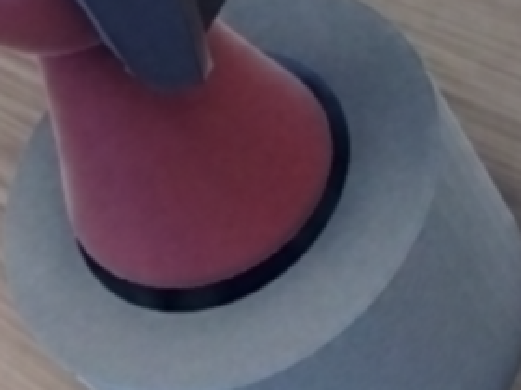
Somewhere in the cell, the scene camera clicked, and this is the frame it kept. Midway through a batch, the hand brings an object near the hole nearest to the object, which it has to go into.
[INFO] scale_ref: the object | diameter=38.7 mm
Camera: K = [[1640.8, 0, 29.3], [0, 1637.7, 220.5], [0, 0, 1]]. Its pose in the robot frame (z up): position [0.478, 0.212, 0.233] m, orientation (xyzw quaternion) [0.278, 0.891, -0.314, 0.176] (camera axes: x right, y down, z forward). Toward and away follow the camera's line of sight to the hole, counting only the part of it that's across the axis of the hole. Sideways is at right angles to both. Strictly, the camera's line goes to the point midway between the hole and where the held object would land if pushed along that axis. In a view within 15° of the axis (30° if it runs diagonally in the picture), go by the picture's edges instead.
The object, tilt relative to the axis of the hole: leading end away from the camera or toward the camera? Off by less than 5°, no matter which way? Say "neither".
neither

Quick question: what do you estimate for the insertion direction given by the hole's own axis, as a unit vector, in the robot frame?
[0.00, 0.00, -1.00]

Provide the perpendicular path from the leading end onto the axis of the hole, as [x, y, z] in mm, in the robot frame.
[-0.5, -2.3, 0.0]

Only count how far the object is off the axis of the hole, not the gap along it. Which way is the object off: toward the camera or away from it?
Toward the camera, 2 mm.

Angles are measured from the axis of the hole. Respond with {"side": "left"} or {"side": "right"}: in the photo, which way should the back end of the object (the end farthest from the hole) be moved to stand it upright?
{"side": "left"}

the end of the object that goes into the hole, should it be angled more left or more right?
right

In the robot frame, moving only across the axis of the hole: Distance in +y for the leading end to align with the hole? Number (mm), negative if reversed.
-2
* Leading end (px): (201, 178)
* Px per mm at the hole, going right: 7.0
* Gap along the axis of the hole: 3 mm
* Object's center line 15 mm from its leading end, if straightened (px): (156, 125)
